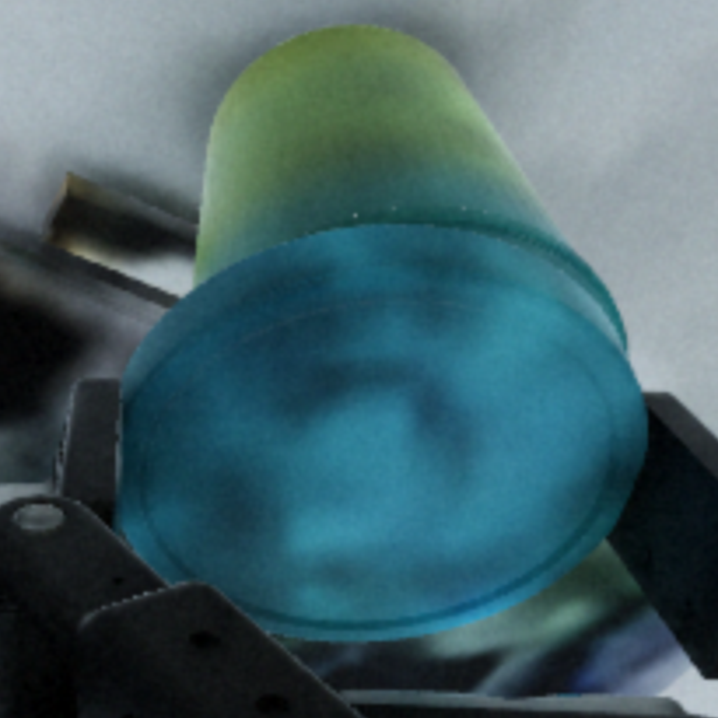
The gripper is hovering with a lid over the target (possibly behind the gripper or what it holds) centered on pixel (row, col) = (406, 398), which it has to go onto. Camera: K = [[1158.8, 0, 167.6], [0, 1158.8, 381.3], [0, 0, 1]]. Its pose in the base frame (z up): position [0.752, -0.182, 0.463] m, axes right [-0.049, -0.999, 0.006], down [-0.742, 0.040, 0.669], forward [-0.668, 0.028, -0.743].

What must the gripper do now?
Shift the lid 5 mm right and 3 mm to the far side. Then guide it straight on.

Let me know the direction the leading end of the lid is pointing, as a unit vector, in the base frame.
[-0.01, -0.01, -1.00]

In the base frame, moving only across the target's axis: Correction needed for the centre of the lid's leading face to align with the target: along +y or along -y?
-y

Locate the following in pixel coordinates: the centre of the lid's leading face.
(365, 435)

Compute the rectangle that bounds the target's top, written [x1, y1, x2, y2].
[173, 218, 627, 550]

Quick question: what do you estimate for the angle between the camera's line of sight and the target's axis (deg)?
44

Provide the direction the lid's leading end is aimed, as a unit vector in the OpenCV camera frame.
[0.01, -0.66, 0.75]

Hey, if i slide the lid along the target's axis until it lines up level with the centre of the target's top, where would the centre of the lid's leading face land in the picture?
(358, 397)
